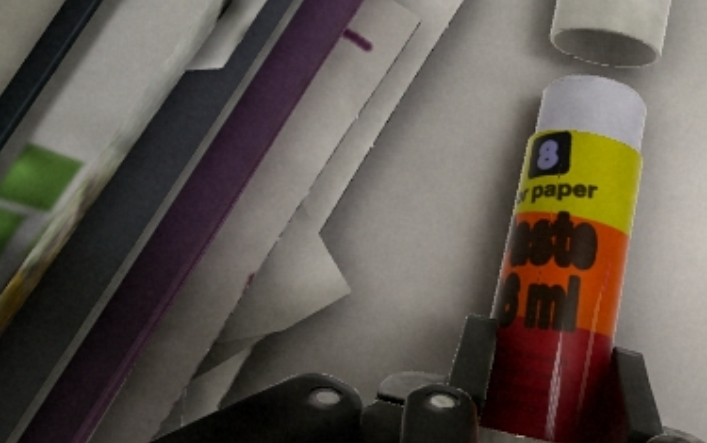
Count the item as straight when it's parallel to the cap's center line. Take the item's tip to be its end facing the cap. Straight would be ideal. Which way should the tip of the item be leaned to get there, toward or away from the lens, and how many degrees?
Toward the lens, 8.5°
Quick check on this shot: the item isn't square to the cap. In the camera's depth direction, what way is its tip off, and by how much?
Away from the camera, 8.5°
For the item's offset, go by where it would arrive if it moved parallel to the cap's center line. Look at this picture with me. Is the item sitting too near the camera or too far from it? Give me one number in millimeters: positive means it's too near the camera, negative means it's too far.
-2.4 mm
